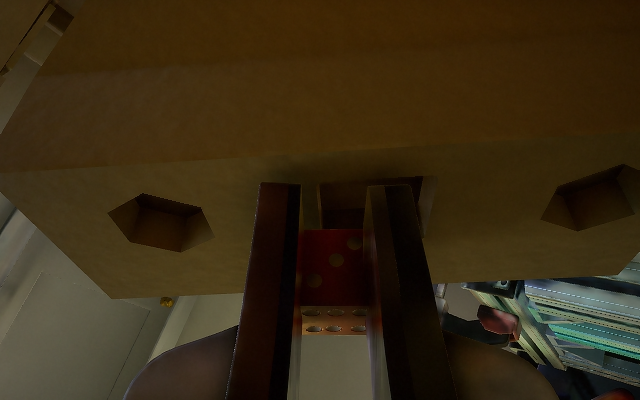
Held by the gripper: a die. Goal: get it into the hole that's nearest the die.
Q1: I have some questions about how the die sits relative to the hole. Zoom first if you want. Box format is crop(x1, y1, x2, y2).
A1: crop(170, 70, 490, 390)
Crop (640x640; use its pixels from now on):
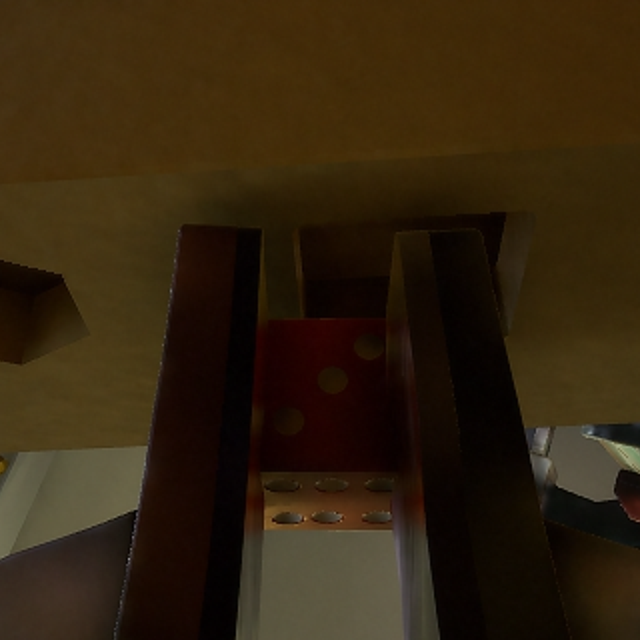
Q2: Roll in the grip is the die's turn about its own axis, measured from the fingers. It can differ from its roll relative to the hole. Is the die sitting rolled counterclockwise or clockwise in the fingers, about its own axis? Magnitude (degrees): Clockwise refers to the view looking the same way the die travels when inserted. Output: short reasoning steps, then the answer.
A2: Across its leading end, its midline runs from [247, 356] to [406, 355]
Square in the fingers, that would run from [247, 355] to [406, 356]
So it's rolled about 2° counterclockwise
So: 2° counterclockwise
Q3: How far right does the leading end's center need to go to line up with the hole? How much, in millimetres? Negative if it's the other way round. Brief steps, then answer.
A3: Leading end at [326, 356], hole at [409, 287]
Gap along the axis ≈ 3.6 mm
Pushed straight in, it lands at [325, 323]
Its miss has a component of 86.0 px left
Scale that way ≈ 10.67 px/mm
Offset = 86.0 / 10.67 = 8.1 mm
So: 8.1
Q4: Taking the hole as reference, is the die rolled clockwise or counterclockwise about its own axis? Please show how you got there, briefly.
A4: Across its leading end, its midline runs from [247, 356] to [406, 355]
Matched to the hole, that would run from [248, 358] to [406, 354]
So it's rolled about 2° clockwise
So: clockwise
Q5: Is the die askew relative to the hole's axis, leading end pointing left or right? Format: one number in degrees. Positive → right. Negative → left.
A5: 2
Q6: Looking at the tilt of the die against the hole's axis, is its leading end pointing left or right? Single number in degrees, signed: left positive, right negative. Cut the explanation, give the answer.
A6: -2
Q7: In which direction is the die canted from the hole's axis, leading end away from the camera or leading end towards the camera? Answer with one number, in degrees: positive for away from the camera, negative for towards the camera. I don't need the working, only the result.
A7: 0
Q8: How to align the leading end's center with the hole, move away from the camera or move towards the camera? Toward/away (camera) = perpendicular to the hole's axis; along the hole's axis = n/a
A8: towards
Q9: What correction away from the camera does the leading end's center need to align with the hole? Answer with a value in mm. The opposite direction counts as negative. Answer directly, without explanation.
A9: -5.2
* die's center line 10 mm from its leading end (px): [326, 455]
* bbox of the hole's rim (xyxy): [286, 210, 537, 350]
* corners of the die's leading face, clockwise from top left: [241, 315], [410, 314], [402, 392], [254, 392]
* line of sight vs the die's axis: 59°
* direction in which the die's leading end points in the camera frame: [0.02, -0.80, 0.60]
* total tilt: 2°
